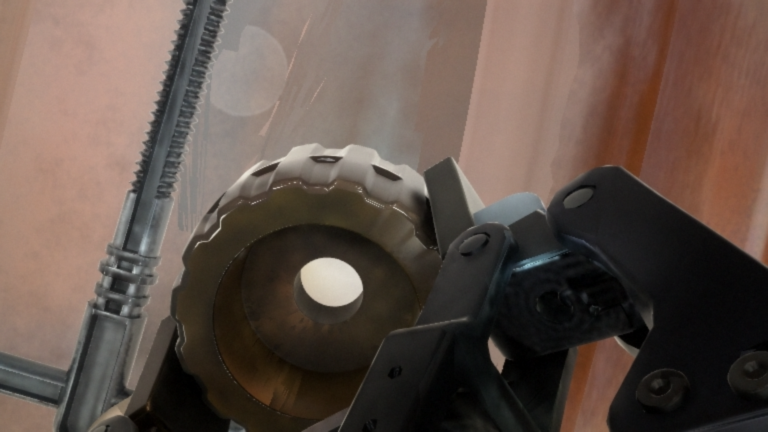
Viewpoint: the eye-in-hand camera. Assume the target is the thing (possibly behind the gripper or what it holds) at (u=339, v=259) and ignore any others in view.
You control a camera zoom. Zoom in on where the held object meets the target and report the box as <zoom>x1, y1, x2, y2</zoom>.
<zoom>110, 2, 540, 432</zoom>
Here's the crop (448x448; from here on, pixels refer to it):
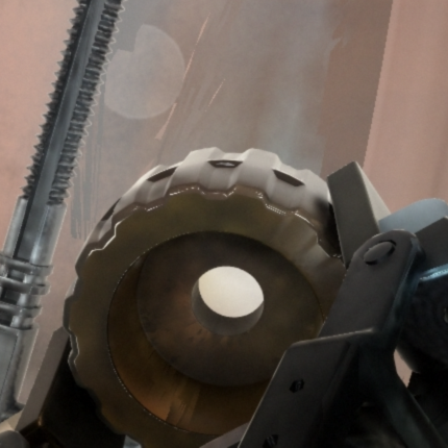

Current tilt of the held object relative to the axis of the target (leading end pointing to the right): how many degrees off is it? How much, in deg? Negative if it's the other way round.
1
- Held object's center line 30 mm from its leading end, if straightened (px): (220, 315)

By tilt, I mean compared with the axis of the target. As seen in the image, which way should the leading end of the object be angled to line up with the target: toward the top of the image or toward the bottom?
bottom
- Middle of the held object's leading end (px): (233, 283)

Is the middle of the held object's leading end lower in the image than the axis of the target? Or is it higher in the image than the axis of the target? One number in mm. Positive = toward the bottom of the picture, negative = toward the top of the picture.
2

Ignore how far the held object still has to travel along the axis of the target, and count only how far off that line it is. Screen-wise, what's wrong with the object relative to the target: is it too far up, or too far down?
It's too far down on the screen.

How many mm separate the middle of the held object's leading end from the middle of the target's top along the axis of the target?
Can't tell exactly from nearly end-on: probably 2 to 22 mm. A side view would help.
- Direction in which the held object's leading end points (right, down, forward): [0.05, -0.25, 0.97]
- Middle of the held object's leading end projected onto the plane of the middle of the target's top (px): (235, 278)
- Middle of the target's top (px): (239, 268)
